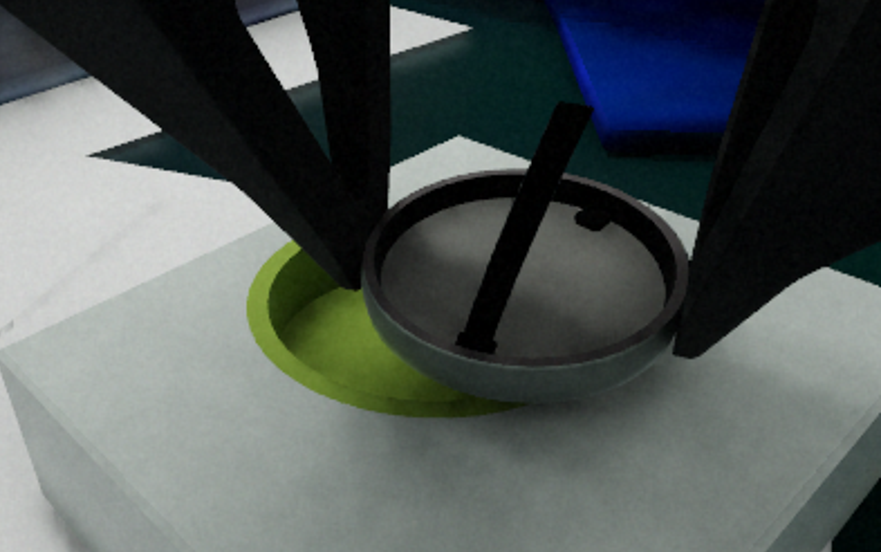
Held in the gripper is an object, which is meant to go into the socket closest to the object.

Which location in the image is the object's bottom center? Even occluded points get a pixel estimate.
(515, 298)
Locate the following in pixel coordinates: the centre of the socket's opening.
(425, 294)
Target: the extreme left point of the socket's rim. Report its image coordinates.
(271, 283)
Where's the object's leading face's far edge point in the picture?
(516, 213)
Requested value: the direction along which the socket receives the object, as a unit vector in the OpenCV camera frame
[0.05, 0.82, 0.57]
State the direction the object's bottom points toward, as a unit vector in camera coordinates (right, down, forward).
[0.10, 0.75, 0.66]
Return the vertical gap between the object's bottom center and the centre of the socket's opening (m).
0.0046
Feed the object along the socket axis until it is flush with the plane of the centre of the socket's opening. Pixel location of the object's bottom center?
(513, 322)
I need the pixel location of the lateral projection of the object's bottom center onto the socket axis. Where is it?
(426, 271)
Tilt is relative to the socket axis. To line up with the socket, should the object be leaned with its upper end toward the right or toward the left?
Its upper end should be leaned toward the right.
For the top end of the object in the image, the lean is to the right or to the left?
left
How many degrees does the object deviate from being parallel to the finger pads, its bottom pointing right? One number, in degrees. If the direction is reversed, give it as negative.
0
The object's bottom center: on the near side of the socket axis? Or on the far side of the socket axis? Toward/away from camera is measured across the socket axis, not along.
near side
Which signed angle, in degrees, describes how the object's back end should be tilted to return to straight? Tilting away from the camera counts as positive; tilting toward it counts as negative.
+7°
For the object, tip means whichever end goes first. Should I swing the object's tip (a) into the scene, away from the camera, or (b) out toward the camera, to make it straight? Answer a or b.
b
